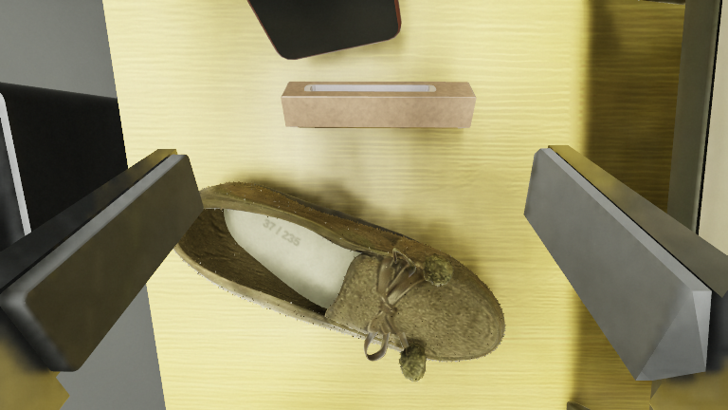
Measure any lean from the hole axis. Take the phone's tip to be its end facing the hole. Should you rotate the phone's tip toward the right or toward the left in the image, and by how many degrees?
Toward the left, 13°
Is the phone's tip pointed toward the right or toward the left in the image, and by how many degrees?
Toward the right, 13°
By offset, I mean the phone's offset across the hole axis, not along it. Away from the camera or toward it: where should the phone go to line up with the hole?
Toward it
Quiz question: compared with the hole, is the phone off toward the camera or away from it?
Away from it
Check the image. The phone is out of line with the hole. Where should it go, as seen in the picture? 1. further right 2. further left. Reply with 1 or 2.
1
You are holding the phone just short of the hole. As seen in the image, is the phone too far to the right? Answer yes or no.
No
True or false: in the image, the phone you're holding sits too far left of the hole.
True
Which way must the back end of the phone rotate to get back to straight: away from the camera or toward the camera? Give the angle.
Away from the camera, 25°
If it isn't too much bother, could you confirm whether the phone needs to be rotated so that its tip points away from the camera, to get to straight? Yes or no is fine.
No
